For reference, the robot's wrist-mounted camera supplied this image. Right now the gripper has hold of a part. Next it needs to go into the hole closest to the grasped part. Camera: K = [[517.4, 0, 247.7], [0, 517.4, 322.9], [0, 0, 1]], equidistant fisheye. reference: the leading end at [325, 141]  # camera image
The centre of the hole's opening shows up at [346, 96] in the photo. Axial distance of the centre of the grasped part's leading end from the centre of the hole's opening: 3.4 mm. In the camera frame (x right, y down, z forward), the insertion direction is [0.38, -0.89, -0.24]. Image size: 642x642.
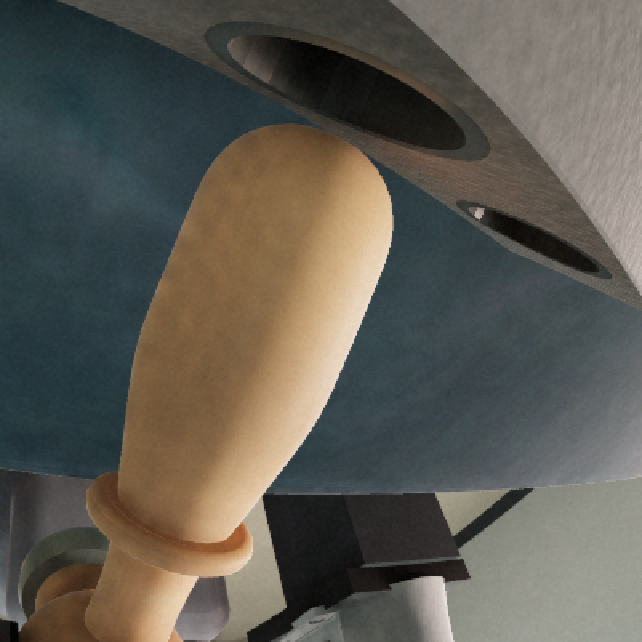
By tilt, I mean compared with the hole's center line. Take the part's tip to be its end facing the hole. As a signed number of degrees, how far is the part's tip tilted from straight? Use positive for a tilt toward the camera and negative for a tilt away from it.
-12°

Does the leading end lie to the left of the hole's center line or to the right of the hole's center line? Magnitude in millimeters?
Left, 0.1 mm

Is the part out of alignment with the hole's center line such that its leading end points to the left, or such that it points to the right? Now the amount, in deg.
Left, 1°

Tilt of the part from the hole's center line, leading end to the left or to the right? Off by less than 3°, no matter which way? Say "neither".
neither

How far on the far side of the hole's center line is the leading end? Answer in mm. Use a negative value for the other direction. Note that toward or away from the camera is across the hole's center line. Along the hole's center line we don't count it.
18.7

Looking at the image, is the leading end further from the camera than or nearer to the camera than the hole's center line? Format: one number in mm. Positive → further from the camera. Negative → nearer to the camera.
18.7
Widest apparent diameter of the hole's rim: 258 px
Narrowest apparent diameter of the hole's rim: 62 px
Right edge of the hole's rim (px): [459, 149]
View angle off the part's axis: 70°
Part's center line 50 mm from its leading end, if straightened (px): [207, 419]
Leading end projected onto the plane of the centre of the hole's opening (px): [334, 121]
